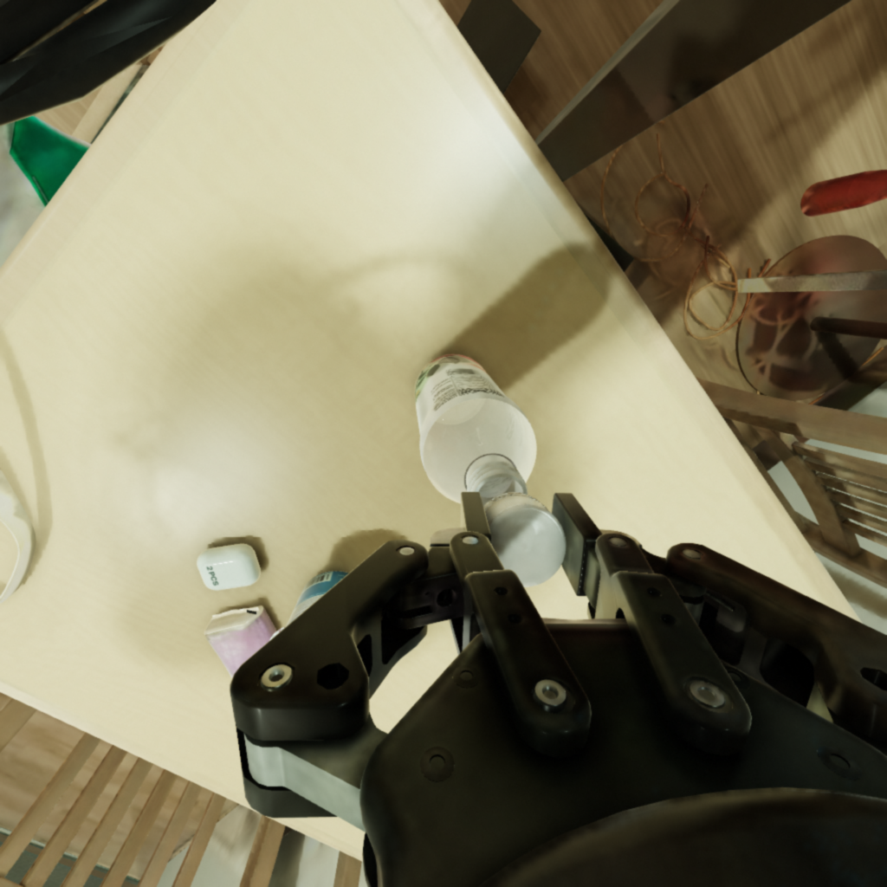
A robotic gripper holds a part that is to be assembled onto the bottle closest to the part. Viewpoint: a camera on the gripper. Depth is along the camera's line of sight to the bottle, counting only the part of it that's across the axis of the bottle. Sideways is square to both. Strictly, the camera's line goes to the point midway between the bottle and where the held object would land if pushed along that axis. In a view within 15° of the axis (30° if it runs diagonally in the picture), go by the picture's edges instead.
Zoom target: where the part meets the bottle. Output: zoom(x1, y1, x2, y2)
zoom(410, 400, 590, 580)
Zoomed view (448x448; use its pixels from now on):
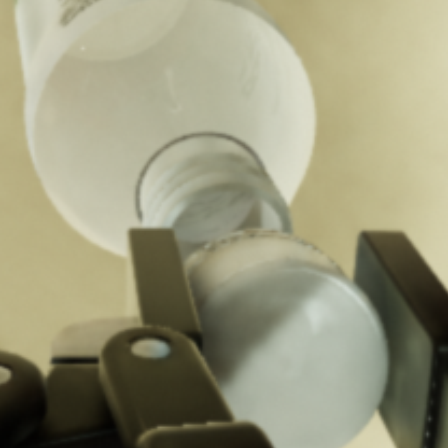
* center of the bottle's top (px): (225, 245)
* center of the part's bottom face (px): (257, 327)
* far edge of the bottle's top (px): (249, 300)
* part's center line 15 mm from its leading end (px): (275, 349)
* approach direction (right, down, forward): [-0.09, -0.36, 0.93]
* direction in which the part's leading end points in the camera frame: [-0.02, -0.01, 1.00]
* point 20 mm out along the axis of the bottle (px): (251, 304)
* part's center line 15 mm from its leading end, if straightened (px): (282, 382)
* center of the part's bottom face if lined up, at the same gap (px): (252, 307)
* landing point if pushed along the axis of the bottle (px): (229, 264)
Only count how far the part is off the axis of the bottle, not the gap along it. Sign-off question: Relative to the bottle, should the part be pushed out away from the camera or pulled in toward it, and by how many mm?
In toward the camera, 4 mm
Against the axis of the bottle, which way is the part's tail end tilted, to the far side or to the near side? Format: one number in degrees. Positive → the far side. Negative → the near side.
-21
